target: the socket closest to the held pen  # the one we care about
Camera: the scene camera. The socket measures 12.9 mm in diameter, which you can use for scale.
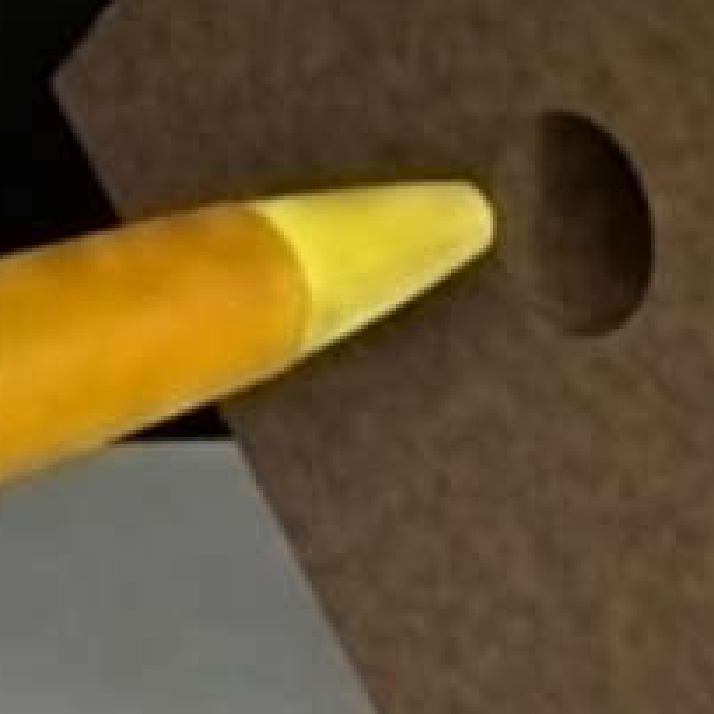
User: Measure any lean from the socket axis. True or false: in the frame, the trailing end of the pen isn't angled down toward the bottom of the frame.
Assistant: False

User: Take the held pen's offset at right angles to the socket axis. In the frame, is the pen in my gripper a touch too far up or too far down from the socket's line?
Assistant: up

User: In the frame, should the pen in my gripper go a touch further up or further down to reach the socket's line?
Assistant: down

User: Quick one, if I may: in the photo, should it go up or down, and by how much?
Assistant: Down, 1.7 mm

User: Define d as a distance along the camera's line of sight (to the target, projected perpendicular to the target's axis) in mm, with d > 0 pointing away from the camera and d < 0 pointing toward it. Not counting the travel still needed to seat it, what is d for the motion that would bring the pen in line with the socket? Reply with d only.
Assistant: -4.9

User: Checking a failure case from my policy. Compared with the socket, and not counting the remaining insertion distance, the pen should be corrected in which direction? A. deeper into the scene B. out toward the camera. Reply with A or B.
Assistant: B

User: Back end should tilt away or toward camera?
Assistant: toward

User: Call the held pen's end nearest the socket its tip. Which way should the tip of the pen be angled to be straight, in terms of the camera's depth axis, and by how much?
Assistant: Away from the camera, 2°

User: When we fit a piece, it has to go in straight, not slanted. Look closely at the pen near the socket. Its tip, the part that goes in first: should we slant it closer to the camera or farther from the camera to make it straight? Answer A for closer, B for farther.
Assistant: B
